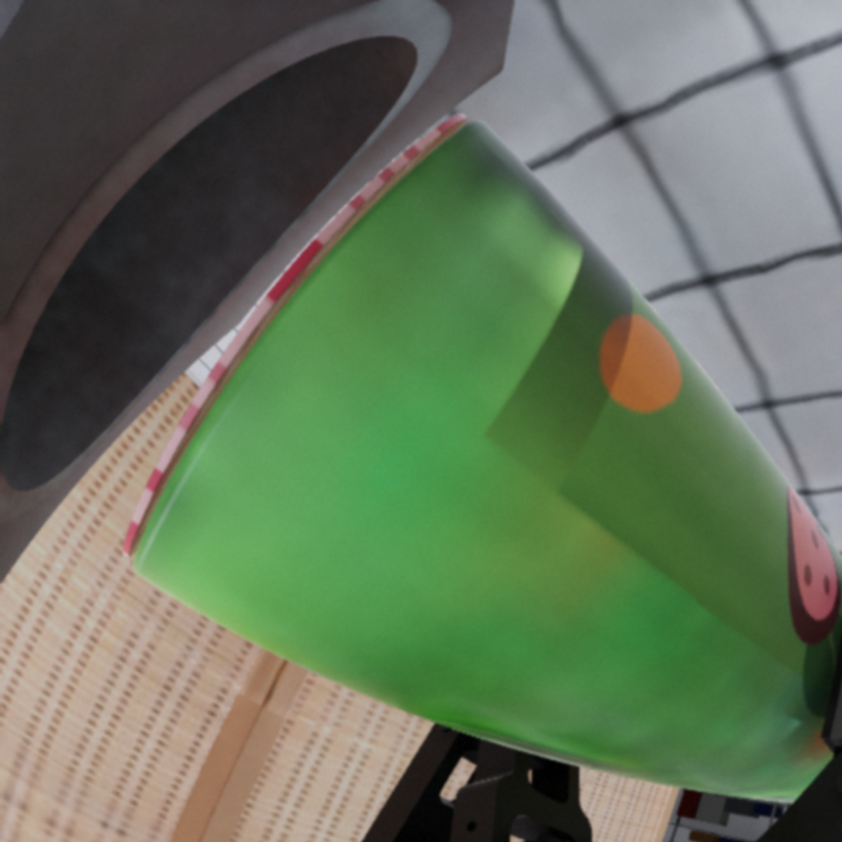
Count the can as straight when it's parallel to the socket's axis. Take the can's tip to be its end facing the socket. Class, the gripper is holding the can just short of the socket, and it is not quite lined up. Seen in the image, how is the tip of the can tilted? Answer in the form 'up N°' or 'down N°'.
down 4°

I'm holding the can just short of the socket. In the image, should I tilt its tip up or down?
Up

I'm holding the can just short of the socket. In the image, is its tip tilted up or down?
Down

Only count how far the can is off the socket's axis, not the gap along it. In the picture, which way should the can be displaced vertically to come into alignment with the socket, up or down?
Down
